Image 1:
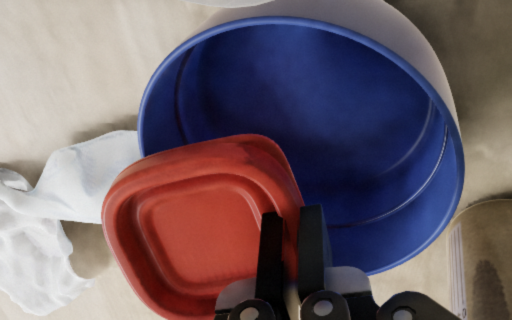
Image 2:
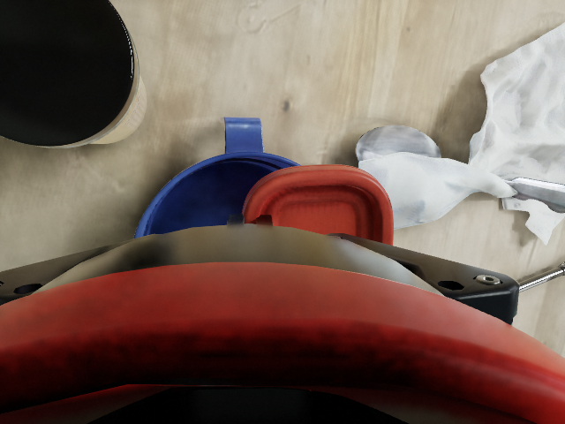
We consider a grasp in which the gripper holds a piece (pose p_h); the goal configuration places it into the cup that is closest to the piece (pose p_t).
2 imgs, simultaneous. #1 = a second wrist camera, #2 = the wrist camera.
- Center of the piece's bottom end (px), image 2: [312, 241]
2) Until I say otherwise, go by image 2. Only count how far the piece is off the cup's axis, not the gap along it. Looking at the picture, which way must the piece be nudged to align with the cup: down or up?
Down
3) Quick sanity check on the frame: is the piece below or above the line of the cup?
Above
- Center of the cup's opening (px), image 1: [288, 173]
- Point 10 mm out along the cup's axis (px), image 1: [282, 193]
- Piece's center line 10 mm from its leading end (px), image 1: [209, 245]
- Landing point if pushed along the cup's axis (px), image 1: [224, 205]
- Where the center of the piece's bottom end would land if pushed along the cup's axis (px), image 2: [304, 235]
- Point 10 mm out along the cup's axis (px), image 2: [253, 272]
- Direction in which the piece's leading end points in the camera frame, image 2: [-0.07, -0.30, 0.95]
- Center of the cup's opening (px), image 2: [249, 265]
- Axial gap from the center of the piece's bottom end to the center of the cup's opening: 11.5 mm
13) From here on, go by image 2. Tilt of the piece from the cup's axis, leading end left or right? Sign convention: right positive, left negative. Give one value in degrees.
+11
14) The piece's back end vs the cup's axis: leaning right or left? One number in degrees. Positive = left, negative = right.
+11
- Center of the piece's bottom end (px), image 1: [214, 228]
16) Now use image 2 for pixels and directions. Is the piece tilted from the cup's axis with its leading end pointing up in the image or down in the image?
Up
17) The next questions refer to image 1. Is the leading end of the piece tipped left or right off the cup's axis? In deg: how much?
Left, 5°
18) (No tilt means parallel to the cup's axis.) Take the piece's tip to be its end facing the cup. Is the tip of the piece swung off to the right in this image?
No.
